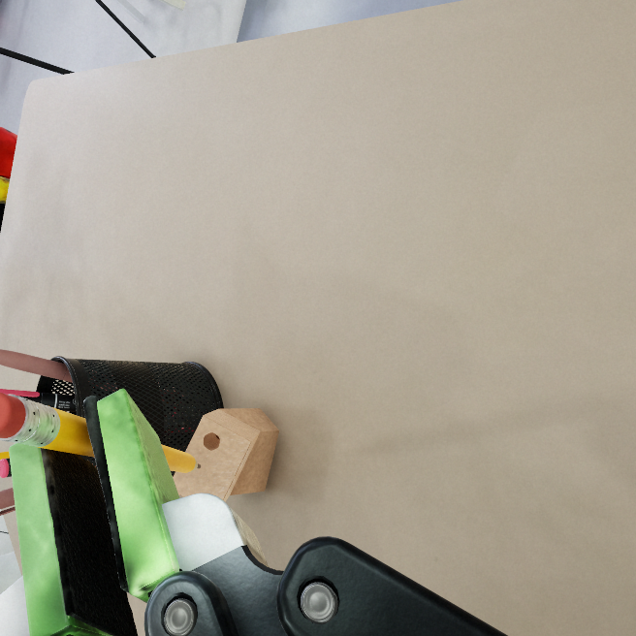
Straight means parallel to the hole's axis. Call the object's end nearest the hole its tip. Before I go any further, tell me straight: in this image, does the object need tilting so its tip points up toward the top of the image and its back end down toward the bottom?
Yes
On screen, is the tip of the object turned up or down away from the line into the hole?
down
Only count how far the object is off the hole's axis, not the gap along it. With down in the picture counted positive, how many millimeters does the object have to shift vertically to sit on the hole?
-8 mm
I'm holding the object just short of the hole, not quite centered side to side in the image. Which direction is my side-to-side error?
Leftward.
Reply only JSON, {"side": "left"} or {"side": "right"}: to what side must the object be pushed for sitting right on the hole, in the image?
{"side": "right"}
